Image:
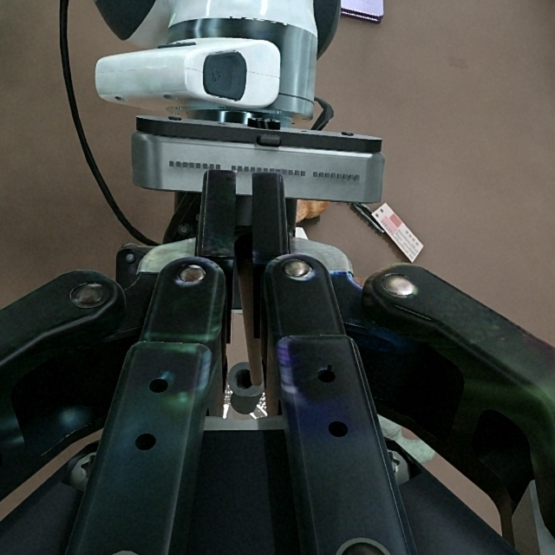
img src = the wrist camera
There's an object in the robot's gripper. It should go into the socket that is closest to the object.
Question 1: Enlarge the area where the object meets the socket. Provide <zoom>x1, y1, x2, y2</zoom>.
<zoom>230, 330, 330, 430</zoom>
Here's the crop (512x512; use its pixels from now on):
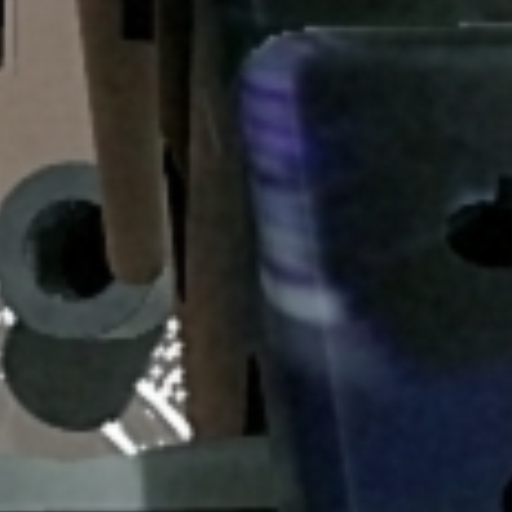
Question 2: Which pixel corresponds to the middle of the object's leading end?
(137, 256)
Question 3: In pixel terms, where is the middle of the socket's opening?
(73, 249)
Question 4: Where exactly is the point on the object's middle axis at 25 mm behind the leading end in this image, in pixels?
(135, 213)
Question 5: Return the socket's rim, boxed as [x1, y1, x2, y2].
[22, 198, 123, 301]
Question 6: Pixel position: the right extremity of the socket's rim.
(124, 249)
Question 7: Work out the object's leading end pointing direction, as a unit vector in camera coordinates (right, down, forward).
[-0.02, 0.31, 0.95]
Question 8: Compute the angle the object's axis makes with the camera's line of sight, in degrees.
9°
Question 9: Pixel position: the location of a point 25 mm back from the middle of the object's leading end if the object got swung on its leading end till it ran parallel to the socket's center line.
(111, 249)
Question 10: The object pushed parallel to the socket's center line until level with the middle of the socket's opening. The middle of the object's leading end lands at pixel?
(164, 263)
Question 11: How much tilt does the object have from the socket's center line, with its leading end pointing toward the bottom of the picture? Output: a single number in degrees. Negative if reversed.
7
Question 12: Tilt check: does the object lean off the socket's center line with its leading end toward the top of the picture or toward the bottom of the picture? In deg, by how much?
Down, 7°
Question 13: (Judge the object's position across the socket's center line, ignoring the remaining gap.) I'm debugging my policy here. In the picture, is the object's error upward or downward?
Downward
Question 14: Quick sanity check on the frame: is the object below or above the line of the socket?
Below
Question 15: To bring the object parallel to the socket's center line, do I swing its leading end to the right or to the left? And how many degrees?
Right, 5°
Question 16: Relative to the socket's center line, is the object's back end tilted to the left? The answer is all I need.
No
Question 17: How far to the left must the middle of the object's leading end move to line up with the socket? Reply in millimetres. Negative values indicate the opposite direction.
9.8
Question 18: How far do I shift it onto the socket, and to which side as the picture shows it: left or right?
9.8 mm to the left
